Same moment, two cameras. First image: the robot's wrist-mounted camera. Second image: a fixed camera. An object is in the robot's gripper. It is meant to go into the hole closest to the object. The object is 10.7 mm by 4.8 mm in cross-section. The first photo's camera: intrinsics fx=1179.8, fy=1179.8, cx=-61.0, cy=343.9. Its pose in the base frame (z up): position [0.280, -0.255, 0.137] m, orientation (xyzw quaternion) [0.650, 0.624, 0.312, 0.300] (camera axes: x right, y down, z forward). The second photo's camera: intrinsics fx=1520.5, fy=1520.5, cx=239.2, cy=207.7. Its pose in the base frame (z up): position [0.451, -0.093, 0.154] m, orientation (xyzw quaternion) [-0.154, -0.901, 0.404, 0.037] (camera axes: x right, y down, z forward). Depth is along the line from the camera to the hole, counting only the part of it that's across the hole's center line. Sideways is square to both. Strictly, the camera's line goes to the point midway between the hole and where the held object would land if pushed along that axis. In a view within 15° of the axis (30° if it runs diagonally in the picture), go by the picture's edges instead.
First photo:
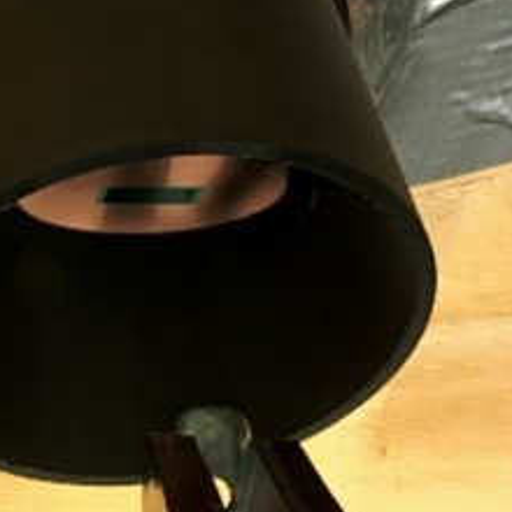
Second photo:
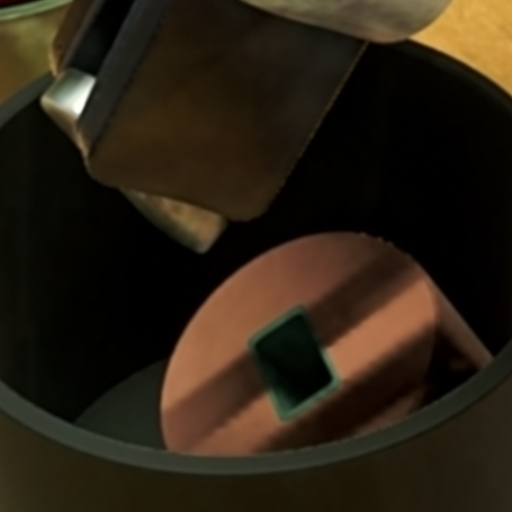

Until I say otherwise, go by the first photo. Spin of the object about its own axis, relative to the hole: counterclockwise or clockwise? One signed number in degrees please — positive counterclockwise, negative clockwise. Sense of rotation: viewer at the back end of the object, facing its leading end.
+25

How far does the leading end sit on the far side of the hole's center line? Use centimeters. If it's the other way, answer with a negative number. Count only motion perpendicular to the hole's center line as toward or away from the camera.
-0.31

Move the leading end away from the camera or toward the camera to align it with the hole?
Away

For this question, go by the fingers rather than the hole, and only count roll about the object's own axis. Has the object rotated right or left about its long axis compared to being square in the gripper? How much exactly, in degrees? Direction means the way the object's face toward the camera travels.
Left, 24°

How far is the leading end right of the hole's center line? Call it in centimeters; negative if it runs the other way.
+0.83

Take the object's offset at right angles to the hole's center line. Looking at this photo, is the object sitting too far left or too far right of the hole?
It's sitting too far right.

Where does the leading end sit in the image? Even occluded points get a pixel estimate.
(211, 408)

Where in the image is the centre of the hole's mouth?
(149, 195)

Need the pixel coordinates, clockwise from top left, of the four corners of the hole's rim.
(107, 187), (199, 187), (188, 203), (101, 203)

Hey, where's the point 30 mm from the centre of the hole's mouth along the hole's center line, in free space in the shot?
(154, 384)

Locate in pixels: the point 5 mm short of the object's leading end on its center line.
(212, 442)

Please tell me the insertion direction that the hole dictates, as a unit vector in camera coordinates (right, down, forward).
[0.01, -0.98, 0.19]

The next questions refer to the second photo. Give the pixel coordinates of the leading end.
(199, 231)

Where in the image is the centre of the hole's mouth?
(292, 361)

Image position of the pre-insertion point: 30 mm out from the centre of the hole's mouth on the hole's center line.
(170, 234)

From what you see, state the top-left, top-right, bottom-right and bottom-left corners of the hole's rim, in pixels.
(251, 343), (300, 310), (335, 381), (283, 415)

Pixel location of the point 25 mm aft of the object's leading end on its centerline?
(72, 93)

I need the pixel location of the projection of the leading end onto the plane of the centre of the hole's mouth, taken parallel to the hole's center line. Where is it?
(340, 381)

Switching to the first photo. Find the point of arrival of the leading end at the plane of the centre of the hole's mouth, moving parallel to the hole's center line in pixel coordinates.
(203, 186)

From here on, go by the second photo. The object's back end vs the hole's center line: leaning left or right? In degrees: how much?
0°
